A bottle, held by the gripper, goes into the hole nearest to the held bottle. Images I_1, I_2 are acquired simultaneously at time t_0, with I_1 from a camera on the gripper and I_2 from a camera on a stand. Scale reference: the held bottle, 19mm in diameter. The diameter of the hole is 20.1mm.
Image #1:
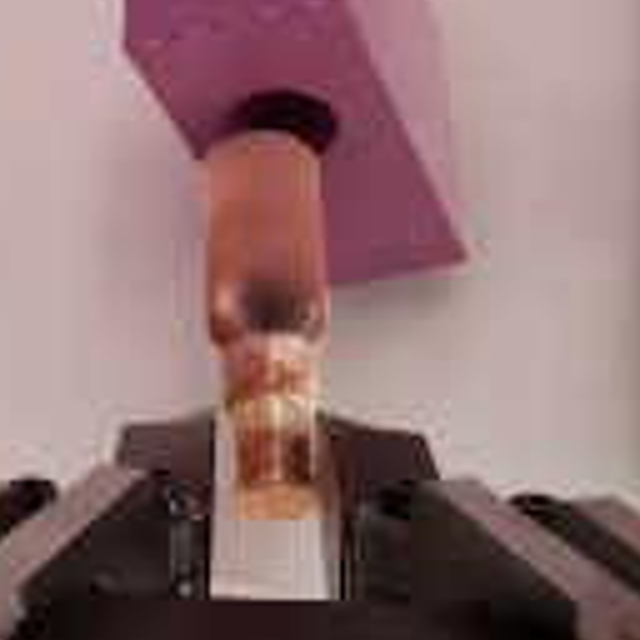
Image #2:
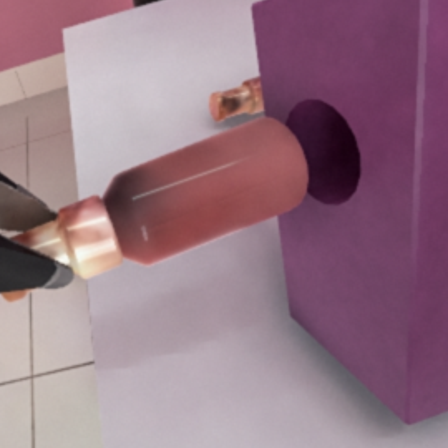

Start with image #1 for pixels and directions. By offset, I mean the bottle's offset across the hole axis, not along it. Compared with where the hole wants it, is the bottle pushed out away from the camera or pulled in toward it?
Pushed out
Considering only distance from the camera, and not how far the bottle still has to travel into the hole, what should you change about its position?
Move it closer to the camera
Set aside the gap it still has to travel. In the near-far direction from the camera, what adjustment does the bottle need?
Move it nearer the camera.
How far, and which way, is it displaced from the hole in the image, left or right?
3.4 mm left
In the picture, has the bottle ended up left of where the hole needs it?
Yes
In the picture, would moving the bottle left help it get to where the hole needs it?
No
